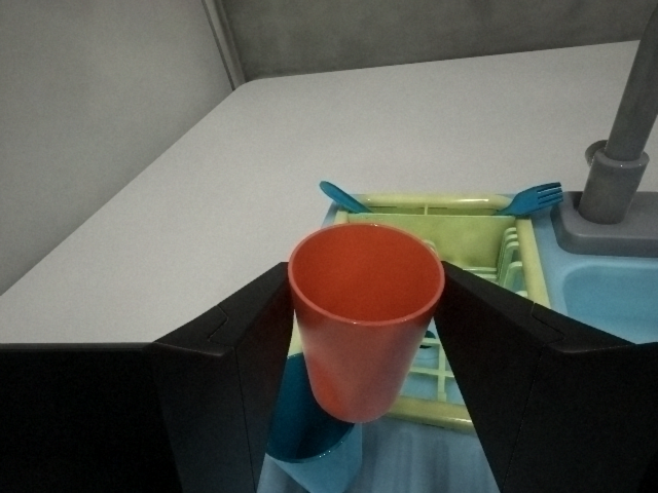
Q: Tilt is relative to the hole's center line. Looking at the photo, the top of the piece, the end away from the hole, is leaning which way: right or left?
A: right
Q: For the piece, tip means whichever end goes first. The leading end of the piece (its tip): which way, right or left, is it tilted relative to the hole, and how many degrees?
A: Left, 11°
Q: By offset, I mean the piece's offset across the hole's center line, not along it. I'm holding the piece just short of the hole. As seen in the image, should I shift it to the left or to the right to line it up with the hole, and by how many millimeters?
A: To the left, 19.3 mm
